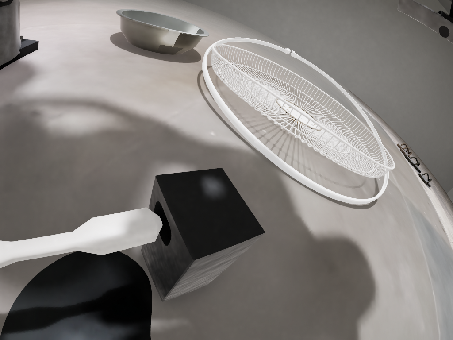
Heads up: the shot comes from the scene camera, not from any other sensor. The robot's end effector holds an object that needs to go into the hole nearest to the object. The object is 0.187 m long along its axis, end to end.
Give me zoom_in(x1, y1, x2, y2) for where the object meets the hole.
zoom_in(50, 160, 210, 320)
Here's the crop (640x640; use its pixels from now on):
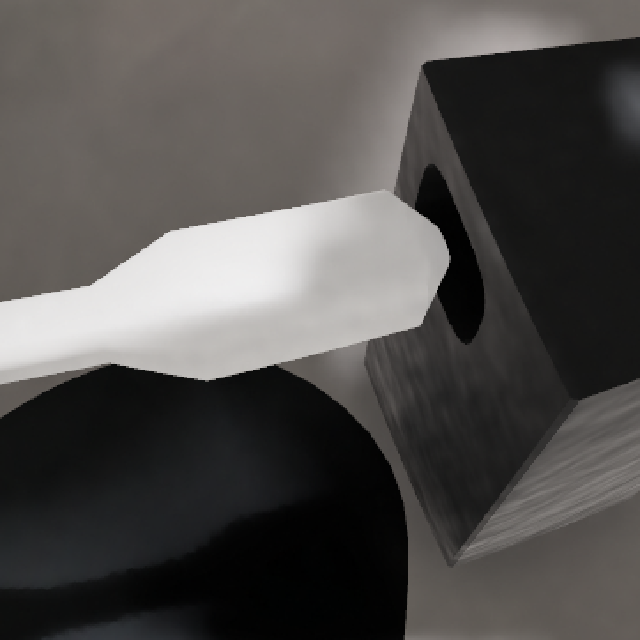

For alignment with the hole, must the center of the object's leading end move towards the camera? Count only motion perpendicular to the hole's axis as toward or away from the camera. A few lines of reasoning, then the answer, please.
Leading end at (439, 249), hole at (446, 255)
Gap along the axis ≈ 2.3 mm
Pushed straight in, it lands at (462, 244)
Its miss has a component of 17.9 px towards the camera
Scale that way ≈ 3.22 px/mm
Offset = 17.9 / 3.22 = 5.6 mm
So: no

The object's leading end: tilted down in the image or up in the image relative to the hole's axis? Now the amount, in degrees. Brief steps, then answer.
Leading end at (439, 249)
30 mm back along its center line: (121, 320)
If it were straight, that would be at (119, 309)
The difference has a component of 10.6 px down in the image
At about 12.22 px/mm, that's 10.6 / 12.22 = 0.9 mm
Its rear end leans asin(0.9 / 30) = 2° that way, so its leading end points up in the image
So: 2° up
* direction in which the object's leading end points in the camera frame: [0.75, -0.11, 0.65]
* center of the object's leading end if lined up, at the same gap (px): (425, 260)
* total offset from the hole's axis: 5.6 mm
